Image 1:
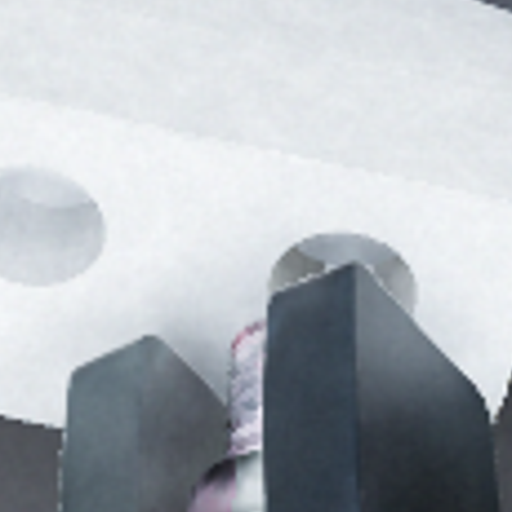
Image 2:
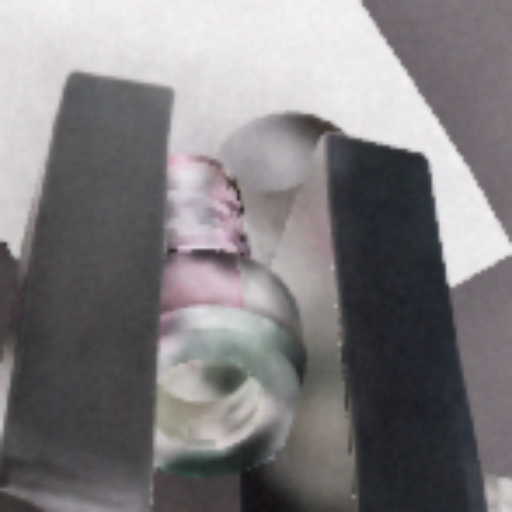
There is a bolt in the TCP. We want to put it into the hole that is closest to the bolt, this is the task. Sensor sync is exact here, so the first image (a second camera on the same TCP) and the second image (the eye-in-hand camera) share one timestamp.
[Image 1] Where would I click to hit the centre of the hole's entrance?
(342, 291)

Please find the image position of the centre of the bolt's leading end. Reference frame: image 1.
(281, 354)

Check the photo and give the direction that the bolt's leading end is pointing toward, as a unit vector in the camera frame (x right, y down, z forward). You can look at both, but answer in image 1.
[0.02, -0.63, 0.78]

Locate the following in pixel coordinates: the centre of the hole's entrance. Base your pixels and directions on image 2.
(285, 183)

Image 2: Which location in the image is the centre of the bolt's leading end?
(187, 201)

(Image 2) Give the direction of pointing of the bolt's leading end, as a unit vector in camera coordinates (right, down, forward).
[0.01, -0.48, 0.88]

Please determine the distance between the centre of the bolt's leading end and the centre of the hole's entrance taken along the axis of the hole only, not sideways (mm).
1.0

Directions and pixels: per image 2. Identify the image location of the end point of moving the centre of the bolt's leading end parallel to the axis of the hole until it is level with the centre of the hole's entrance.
(186, 195)

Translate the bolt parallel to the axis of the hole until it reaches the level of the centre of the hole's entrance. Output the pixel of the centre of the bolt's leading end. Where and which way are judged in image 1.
(282, 345)

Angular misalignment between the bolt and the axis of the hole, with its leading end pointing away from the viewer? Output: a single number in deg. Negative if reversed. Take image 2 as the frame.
-5

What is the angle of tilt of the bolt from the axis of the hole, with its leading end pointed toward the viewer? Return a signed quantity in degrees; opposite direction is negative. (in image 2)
5

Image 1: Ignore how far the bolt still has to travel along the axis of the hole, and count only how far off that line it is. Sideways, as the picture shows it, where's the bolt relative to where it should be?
Too far left

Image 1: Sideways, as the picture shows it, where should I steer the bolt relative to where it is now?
Further right
